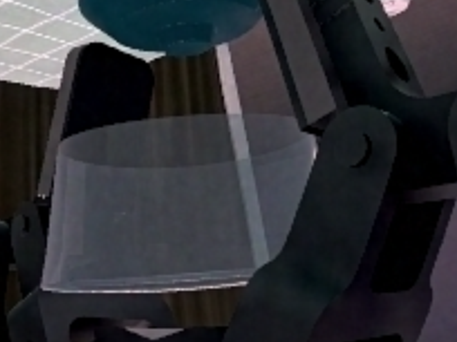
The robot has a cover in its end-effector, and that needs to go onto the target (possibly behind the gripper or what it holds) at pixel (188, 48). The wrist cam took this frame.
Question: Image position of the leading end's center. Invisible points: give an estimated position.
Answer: (185, 146)
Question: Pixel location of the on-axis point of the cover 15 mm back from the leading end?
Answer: (191, 223)
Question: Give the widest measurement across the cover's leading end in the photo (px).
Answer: 256
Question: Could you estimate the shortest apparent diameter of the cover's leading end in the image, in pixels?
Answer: 51
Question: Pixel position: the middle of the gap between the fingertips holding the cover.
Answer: (193, 11)
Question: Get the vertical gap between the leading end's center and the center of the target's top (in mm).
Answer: 19.6
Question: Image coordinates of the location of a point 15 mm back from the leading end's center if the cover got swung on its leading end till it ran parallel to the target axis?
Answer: (194, 223)
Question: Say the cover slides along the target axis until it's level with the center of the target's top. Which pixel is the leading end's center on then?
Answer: (174, 50)
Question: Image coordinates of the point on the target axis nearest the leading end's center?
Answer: (199, 144)
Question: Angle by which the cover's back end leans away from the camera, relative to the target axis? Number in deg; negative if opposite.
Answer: -2
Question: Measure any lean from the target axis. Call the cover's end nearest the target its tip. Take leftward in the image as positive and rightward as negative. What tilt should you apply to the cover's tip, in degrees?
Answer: 2°
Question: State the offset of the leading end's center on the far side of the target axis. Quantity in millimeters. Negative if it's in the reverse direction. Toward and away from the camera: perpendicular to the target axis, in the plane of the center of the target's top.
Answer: -0.3
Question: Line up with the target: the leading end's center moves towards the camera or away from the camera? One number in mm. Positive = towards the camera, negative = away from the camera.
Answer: -0.3
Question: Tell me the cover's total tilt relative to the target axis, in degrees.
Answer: 3
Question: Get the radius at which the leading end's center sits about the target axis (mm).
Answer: 2.7
